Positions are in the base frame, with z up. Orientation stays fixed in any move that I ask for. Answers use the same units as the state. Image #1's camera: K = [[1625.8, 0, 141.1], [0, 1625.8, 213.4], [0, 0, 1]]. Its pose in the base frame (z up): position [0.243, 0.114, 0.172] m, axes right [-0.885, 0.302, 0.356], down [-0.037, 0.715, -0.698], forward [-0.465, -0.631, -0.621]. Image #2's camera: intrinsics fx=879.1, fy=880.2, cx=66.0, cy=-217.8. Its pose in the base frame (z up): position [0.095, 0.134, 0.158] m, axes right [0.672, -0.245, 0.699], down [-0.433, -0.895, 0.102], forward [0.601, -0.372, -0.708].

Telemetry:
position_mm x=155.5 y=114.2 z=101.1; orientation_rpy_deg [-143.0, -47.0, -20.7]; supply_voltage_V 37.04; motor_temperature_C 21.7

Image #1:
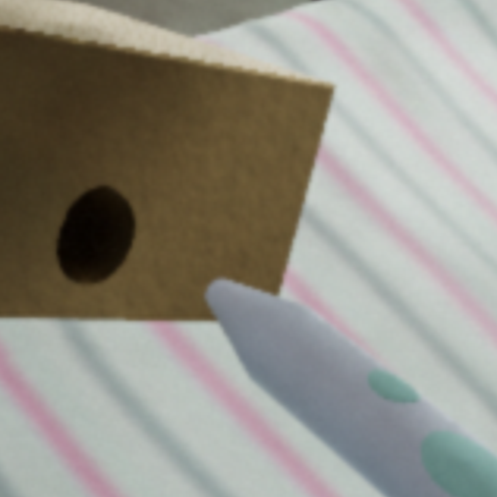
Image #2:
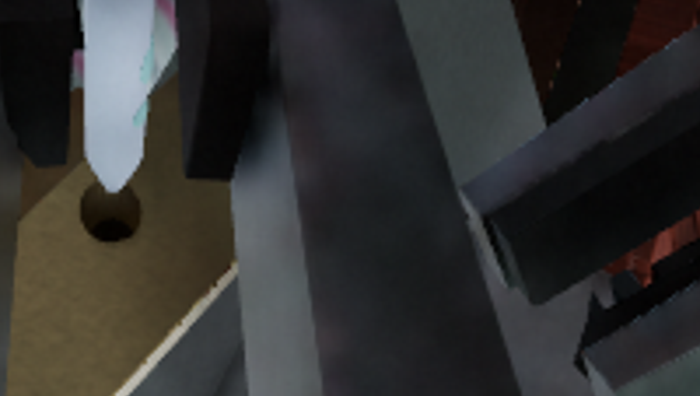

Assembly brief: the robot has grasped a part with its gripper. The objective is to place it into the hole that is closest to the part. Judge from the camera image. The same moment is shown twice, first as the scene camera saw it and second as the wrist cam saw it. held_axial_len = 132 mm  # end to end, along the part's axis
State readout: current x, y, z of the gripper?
x=155.5 y=114.2 z=101.1
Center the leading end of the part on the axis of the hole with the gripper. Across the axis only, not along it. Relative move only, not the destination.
x=-0.5 y=0.1 z=-0.4
